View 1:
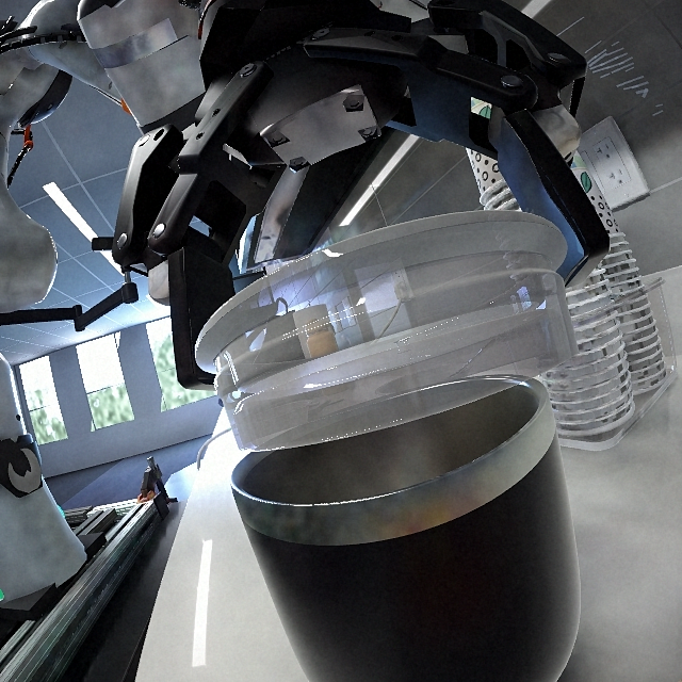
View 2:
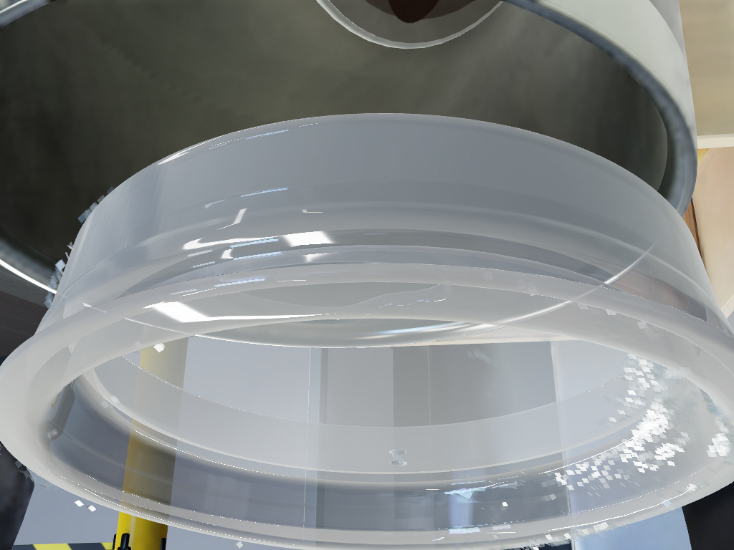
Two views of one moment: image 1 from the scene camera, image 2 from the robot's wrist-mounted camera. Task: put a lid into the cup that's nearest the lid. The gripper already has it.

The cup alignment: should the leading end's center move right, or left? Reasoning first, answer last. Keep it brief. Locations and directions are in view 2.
Leading end at [379, 322], cup at [313, 236]
Gap along the axis ≈ 6.3 mm
Pushed straight in, it lands at [379, 274]
Its miss has a component of 65.4 px right
Scale that way ≈ 8.57 px/mm
Offset = 65.4 / 8.57 = 7.6 mm
Final answer: Left
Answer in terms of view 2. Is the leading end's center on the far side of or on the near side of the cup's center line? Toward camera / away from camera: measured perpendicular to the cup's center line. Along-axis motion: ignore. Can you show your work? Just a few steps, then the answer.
View 2: leading end at [379, 322], cup at [313, 236]
View 1: leading end at [407, 401], cup at [385, 424]
Let g be the gap along the axis, d the offset away from view 2's camera, and s the offset to the right in view 2
s ≈ 7.6 mm
In view 2 it looks 10.0 mm out along the axis: 0.89 g + 0.45 d - 0.02 s = 10.0
In view 1 it looks 3.3 mm out along the axis: 0.97 g - 0.24 d - 0.04 s = 3.3
Solving: g = 6.2 mm, d = 10.2 mm
Final answer: Far side
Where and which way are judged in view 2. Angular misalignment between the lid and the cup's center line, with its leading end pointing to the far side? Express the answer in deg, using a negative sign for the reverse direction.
8
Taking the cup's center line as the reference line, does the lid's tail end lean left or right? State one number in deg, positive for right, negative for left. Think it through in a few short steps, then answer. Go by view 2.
Leading end at [379, 322]
20 mm back along its center line: [378, 490]
If it were straight, that would be at [379, 495]
The difference has a component of 2.6 px left
At about 9.34 px/mm, that's 2.6 / 9.34 = 0.3 mm
Its tail end leans asin(0.3 / 20) = 1° that way, so its leading end points right
Final answer: -1
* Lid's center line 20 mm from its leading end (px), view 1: [380, 311]
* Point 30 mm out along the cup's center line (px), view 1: [350, 306]
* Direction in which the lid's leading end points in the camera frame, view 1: [0.26, 0.95, -0.16]
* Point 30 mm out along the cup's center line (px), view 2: [303, 523]
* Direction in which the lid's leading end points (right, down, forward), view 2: [0.01, -0.85, 0.53]
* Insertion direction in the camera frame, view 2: [0.00, -0.92, 0.40]
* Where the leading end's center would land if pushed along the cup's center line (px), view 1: [414, 428]
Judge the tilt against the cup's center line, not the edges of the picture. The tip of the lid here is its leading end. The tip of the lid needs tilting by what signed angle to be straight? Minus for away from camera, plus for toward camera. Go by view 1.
-8°
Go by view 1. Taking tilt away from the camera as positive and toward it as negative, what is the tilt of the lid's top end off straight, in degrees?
+8°
